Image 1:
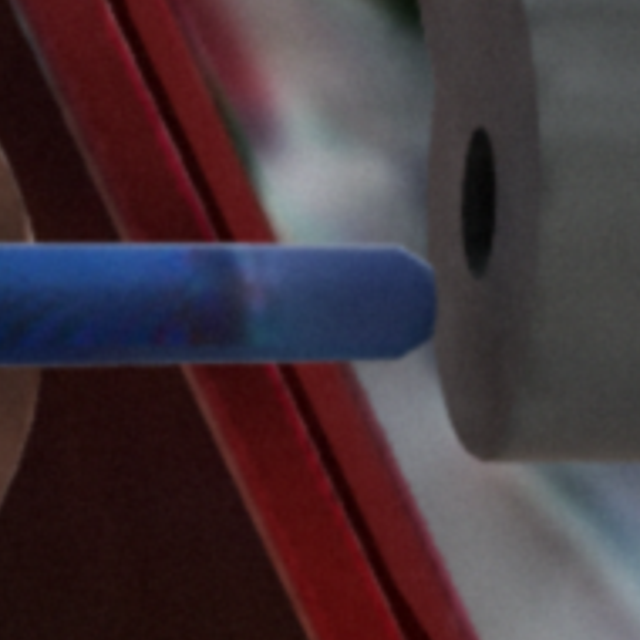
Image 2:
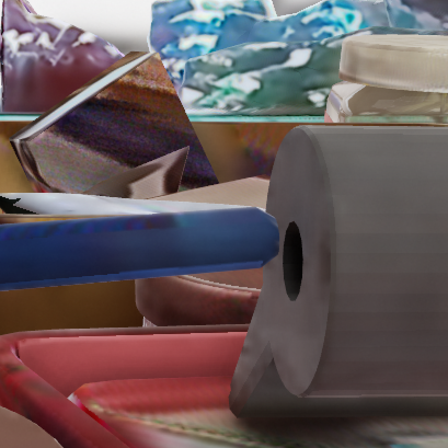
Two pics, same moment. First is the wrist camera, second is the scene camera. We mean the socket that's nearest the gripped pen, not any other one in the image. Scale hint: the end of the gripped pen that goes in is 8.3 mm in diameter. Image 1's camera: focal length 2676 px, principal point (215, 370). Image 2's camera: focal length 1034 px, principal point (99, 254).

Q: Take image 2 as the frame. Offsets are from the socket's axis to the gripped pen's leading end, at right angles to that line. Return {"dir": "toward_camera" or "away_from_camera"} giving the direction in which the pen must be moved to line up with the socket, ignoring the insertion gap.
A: {"dir": "away_from_camera"}
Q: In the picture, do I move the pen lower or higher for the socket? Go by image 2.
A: Move it lower in the picture.
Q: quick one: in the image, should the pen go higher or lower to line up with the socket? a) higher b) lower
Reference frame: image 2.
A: b
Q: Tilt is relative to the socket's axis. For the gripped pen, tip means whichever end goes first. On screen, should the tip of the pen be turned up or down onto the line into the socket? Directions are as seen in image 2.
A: down
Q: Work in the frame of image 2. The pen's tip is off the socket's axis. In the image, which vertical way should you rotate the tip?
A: Down
